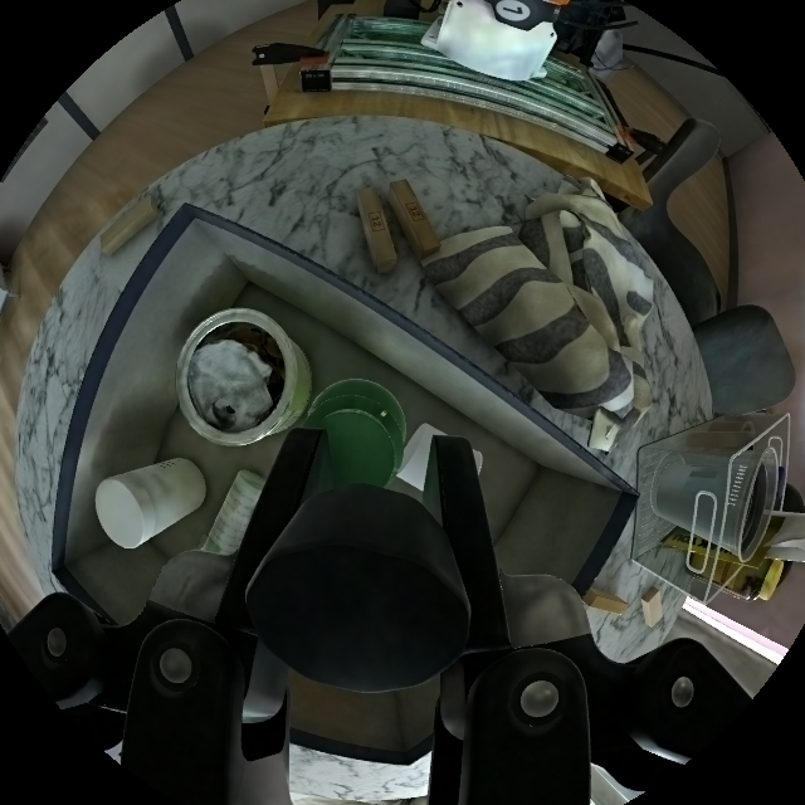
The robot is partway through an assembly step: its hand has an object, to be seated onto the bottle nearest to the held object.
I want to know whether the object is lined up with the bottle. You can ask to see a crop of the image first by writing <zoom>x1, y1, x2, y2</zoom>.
<zoom>200, 370, 580, 750</zoom>
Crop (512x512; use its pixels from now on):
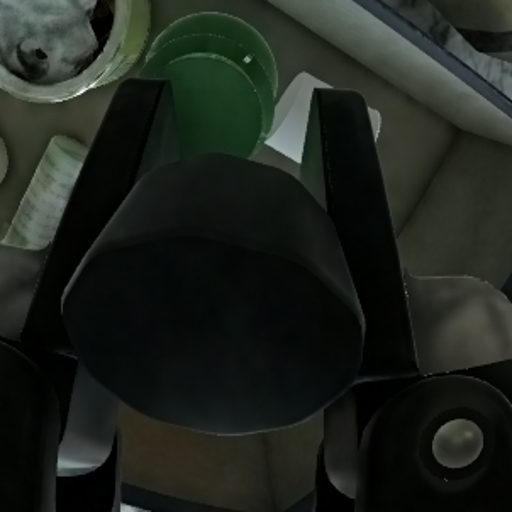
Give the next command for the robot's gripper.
Tilt the object's rear end 7 deg right and 6 deg up in the image, pivoting on its leading end. Move the object 3.4 mm left and 9.3 mm up in the image. Then slide it straight on.
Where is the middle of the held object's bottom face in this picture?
(224, 255)
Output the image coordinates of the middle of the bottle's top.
(199, 120)
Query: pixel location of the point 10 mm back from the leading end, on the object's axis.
(213, 320)
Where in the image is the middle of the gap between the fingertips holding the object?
(240, 130)
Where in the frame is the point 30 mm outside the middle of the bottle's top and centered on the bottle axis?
(184, 175)
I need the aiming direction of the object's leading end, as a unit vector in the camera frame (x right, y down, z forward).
[0.00, -0.10, 1.00]
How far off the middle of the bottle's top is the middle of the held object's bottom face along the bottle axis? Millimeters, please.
Can't tell exactly from nearly end-on: roughly 18 to 29 mm. A side view would help.
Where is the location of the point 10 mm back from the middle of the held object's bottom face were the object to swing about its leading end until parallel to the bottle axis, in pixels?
(227, 310)
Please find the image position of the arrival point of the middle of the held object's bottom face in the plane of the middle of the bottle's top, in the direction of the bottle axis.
(221, 176)
